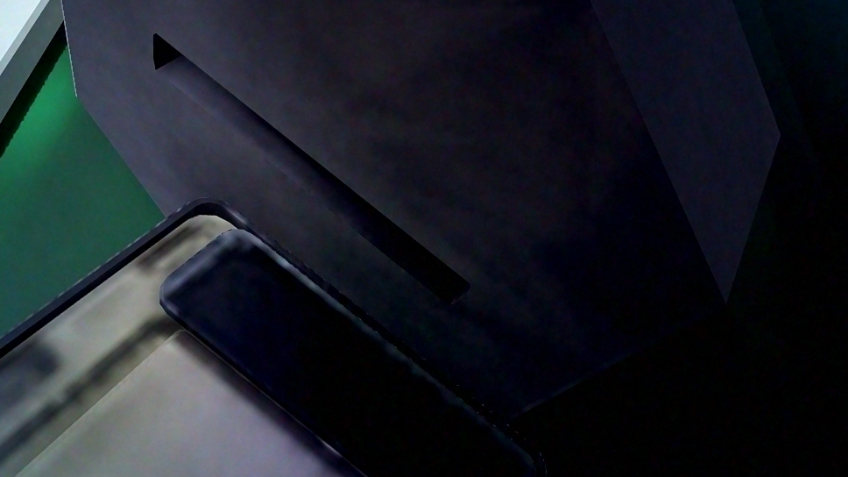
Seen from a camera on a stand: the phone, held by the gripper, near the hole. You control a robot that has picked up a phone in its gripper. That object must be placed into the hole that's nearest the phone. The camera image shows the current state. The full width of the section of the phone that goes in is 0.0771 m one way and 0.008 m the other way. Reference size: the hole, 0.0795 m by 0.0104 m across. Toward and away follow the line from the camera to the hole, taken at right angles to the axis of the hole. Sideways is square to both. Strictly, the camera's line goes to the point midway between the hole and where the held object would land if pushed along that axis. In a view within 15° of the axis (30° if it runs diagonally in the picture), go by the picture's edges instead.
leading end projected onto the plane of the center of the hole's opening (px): (422, 267)

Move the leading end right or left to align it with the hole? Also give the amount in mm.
30 mm left

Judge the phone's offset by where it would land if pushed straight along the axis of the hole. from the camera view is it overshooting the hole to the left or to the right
to the right

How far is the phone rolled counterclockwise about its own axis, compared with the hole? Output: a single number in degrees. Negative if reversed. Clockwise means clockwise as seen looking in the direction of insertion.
0
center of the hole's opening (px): (304, 171)
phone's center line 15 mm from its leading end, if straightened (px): (319, 394)
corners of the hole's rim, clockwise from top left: (153, 30), (472, 286), (451, 307), (153, 68)

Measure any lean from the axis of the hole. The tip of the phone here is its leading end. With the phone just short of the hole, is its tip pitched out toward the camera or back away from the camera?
Back away from the camera

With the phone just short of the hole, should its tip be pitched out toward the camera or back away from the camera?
Out toward the camera
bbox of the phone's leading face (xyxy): [214, 194, 544, 463]
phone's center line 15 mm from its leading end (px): (323, 391)
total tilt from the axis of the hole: 7 deg
